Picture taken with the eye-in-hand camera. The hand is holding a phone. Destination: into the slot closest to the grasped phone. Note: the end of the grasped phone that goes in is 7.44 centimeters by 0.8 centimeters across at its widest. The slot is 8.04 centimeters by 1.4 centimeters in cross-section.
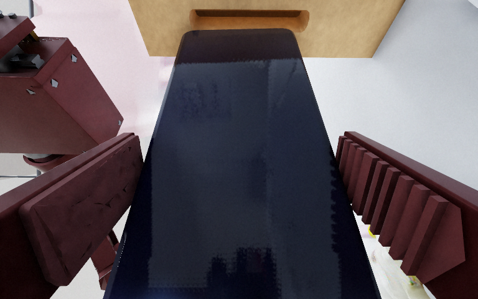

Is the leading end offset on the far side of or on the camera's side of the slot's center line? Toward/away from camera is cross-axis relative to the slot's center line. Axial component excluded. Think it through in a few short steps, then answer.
Leading end at (237, 33), slot at (249, 21)
Gap along the axis ≈ 5.1 mm
Pushed straight in, it lands at (238, 29)
Its miss has a component of 7.9 px away from the camera
Scale that way ≈ 1.56 px/mm
Offset = 7.9 / 1.56 = 5.1 mm
Answer: Far side
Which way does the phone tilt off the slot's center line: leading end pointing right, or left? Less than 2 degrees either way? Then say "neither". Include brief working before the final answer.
Leading end at (237, 33)
50 mm back along its center line: (238, 78)
If it were straight, that would be at (237, 79)
The difference has a component of 1.2 px right
At about 1.84 px/mm, that's 1.2 / 1.84 = 0.7 mm
Its back end leans asin(0.7 / 50) = 1° that way, so its leading end points left
Answer: neither
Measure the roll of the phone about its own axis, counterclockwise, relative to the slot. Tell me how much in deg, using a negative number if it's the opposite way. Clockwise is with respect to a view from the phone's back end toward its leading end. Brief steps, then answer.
Across its leading end, its midline runs from (189, 34) to (286, 32)
Matched to the slot, that would run from (189, 33) to (286, 33)
So it's rolled about 1° counterclockwise
Answer: 1
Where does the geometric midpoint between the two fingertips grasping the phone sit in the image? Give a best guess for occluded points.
(239, 159)
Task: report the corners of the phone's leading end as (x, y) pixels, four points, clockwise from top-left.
(188, 29), (287, 26), (285, 37), (190, 39)
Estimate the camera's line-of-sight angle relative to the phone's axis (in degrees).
25 degrees
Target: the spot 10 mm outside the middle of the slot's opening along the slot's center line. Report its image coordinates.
(249, 28)
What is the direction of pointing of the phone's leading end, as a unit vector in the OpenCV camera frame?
[-0.01, -0.82, 0.57]
